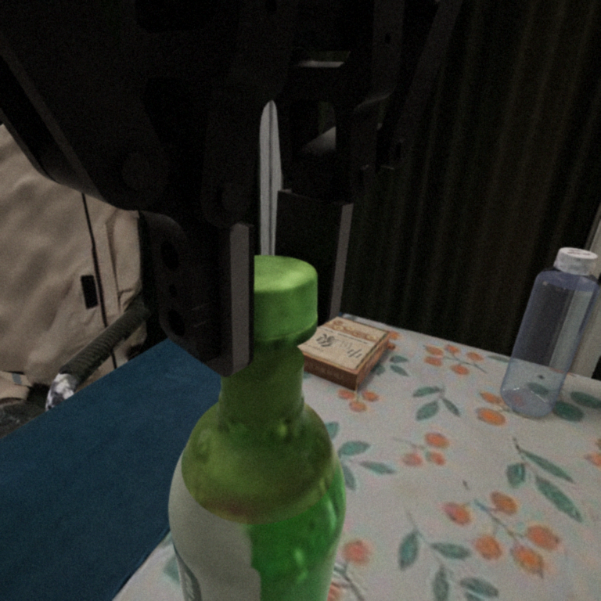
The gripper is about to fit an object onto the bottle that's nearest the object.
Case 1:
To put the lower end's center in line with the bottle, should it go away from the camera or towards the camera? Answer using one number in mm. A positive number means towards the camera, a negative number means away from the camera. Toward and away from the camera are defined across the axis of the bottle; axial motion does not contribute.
-2.0
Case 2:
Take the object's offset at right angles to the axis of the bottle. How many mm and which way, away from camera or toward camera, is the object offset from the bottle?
2.0 mm toward the camera.
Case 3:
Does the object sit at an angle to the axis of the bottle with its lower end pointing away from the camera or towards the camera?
Towards
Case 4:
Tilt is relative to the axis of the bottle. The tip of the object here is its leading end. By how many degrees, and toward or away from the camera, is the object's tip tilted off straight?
3 degrees, toward the camera.
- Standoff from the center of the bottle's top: 11.8 mm
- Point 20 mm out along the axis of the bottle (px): (263, 296)
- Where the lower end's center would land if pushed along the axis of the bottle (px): (263, 360)
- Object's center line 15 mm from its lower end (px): (262, 276)
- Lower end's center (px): (264, 325)
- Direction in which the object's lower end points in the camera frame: [-0.01, 0.92, 0.39]
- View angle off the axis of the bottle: 57°
